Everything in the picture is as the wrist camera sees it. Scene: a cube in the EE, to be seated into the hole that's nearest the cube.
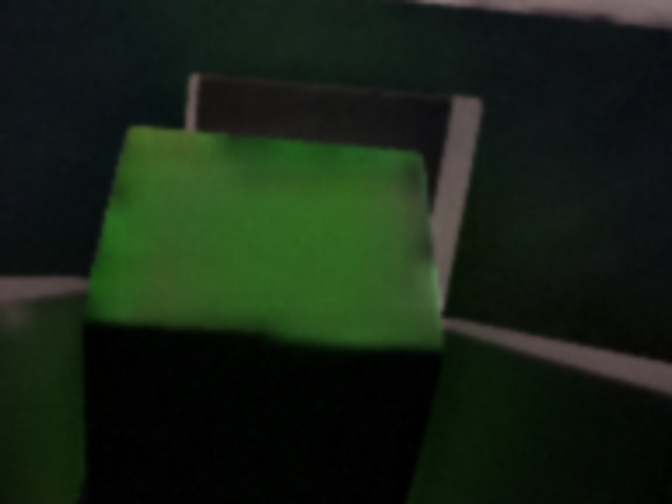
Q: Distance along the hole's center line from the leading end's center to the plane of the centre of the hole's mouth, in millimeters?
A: 4.6 mm

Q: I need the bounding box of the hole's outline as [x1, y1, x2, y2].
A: [177, 72, 484, 326]

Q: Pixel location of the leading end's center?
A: [264, 252]

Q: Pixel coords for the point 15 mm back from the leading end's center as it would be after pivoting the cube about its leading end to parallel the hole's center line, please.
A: [258, 353]

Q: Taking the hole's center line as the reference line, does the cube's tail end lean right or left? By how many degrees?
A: 0 deg

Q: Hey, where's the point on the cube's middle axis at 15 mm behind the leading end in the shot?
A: [257, 358]

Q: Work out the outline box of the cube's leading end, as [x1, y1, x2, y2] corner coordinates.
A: [124, 121, 424, 365]

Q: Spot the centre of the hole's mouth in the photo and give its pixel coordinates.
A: [322, 208]

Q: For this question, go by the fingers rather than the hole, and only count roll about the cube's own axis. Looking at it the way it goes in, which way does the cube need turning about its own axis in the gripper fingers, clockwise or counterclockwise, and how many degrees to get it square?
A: 2° clockwise

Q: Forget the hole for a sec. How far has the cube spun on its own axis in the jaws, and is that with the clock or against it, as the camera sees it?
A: 2 degrees against the clock

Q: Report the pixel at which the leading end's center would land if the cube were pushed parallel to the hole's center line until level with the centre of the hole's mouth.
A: [265, 225]

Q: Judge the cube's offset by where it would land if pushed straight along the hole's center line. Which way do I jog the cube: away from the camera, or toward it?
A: toward

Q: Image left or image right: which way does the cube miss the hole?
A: Image left

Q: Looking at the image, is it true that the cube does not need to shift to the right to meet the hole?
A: No
